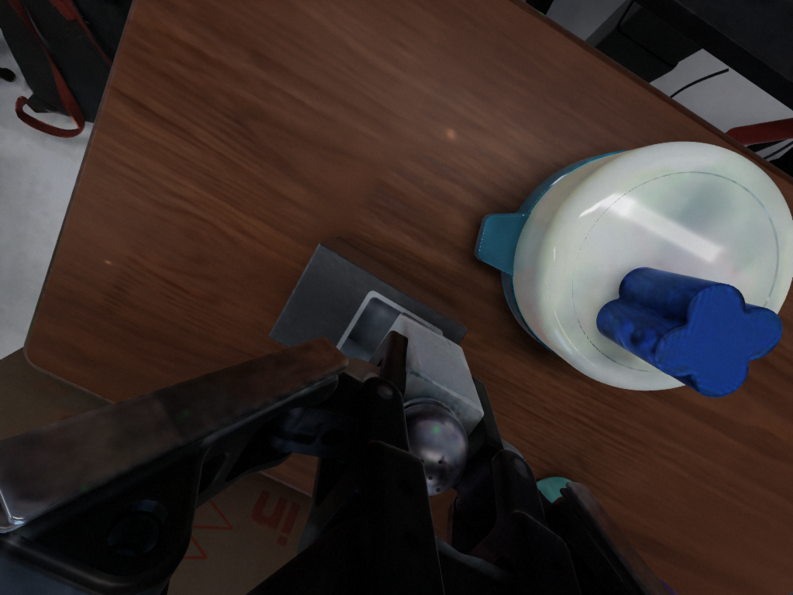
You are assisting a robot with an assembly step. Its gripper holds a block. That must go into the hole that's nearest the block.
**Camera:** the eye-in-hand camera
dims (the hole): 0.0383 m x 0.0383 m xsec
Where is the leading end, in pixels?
(412,358)
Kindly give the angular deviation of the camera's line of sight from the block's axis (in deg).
23 degrees
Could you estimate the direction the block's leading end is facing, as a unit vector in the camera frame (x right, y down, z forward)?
[-0.01, -0.22, 0.98]
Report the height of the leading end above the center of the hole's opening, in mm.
10.4 mm
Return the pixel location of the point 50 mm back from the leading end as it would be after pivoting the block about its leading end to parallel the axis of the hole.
(417,416)
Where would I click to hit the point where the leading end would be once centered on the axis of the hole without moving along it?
(385,353)
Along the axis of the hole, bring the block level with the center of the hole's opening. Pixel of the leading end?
(412,350)
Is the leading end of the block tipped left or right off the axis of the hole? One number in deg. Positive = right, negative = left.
-1
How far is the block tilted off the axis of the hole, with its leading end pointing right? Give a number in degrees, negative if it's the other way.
-1
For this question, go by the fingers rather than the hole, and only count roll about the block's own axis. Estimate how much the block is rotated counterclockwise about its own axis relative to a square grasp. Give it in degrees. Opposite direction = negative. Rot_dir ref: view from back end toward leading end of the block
-1
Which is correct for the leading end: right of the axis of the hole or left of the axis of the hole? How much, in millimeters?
Right, 13.3 mm
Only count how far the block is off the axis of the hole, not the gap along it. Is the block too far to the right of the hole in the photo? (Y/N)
Y
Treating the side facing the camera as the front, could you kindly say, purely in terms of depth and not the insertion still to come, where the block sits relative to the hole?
Behind it
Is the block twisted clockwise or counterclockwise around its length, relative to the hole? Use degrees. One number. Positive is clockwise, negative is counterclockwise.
1
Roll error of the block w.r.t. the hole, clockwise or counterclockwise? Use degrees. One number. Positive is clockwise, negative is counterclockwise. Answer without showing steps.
1
